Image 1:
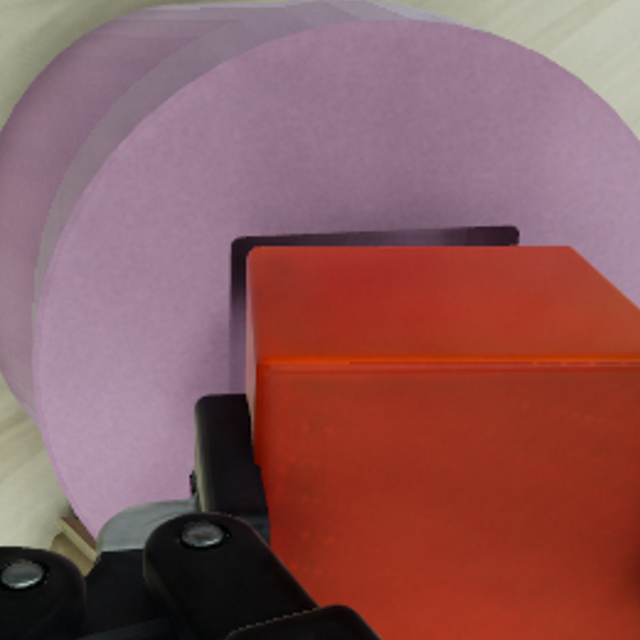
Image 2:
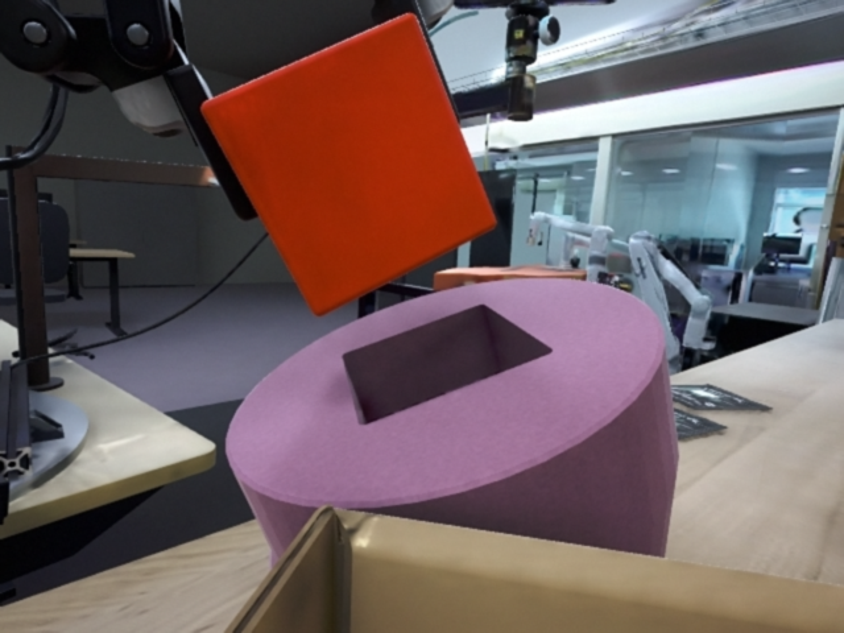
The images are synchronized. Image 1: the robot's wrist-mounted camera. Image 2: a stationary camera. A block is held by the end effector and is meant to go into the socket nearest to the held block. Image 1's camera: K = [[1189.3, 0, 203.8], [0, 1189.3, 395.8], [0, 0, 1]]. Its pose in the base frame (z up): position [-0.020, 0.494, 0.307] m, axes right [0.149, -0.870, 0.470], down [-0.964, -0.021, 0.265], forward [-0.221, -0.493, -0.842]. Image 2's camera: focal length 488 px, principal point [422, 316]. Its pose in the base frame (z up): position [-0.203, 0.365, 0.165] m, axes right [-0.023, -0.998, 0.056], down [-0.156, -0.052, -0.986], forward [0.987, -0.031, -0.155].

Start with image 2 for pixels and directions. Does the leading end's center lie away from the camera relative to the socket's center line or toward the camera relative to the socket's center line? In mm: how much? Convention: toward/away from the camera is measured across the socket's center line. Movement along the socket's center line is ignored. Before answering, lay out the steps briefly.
Image 2: leading end at [392, 260], socket at [433, 353]
Image 1: leading end at [401, 395], socket at [369, 366]
Let g be the gap along the axis, d the offset away from image 2's camera, and s the offset to the right in image 2
s ≈ -3.5 mm
In image 2 it looks 29.5 mm out along the axis: 0.92 g + 0.39 d + 0.01 s = 29.5
In image 1 it looks 6.8 mm out along the axis: 0.46 g - 0.67 d + 0.59 s = 6.8
Solving: g = 29.2 mm, d = 6.8 mm
Answer: away, 6.8 mm

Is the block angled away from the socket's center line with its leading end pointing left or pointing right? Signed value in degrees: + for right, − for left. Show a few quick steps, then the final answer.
Leading end at [392, 260]
50 mm back along its center line: [311, 91]
If it were straight, that would be at [337, 80]
The difference has a component of 28.2 px left
At about 3.81 px/mm, that's 28.2 / 3.81 = 7.4 mm
Its back end leans asin(7.4 / 50) = 9° that way, so its leading end points right
Answer: 9

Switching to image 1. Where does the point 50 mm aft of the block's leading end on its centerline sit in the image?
[455, 545]

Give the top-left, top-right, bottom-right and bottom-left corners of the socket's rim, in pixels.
[229, 236], [520, 224], [493, 481], [228, 499]

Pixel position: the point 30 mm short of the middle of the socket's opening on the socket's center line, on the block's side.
[414, 435]

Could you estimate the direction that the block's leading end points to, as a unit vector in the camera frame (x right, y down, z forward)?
[0.02, -0.37, 0.93]

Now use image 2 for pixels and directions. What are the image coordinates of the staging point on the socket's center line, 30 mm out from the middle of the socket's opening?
[404, 259]

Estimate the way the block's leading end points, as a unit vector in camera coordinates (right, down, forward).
[0.41, 0.86, 0.30]

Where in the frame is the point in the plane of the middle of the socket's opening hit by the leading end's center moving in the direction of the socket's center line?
[419, 348]

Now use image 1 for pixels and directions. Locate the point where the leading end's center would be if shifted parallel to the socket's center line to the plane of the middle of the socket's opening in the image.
[358, 332]
